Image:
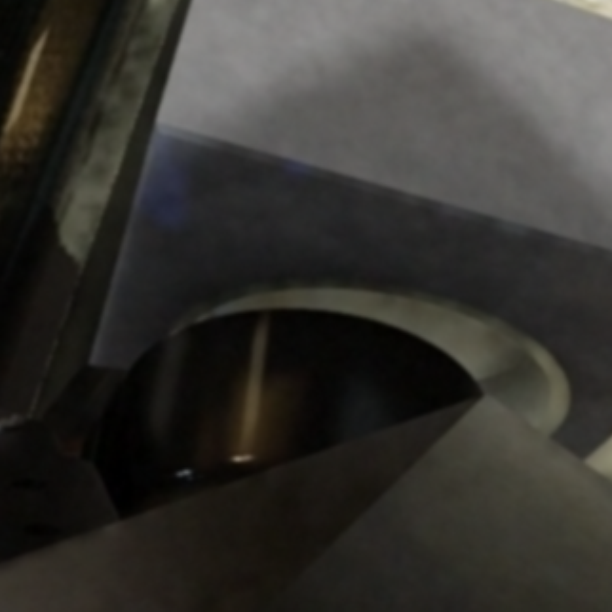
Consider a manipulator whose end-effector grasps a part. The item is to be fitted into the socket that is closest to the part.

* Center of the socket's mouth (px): x=365, y=385

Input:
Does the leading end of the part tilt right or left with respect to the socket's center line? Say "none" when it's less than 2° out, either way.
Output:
Left

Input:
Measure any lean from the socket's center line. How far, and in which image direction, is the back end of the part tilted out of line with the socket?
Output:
4° to the right

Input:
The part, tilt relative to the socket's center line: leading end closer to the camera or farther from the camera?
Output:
Farther

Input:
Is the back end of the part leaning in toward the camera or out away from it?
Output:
toward
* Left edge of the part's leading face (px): x=120, y=401
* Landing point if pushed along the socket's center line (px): x=318, y=354

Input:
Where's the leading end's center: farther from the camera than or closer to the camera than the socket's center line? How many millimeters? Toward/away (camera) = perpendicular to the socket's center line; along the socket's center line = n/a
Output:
Closer, 7 mm

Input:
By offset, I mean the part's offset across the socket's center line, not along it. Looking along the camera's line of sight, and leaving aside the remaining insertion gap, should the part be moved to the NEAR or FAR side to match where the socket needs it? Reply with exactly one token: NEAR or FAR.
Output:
FAR
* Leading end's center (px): x=307, y=419
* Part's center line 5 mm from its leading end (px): x=303, y=454
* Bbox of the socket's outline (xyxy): [179, 288, 551, 463]
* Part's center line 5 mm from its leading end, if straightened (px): x=300, y=456

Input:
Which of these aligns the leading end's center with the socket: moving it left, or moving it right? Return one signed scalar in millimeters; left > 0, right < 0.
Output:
-7

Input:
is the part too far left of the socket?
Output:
yes
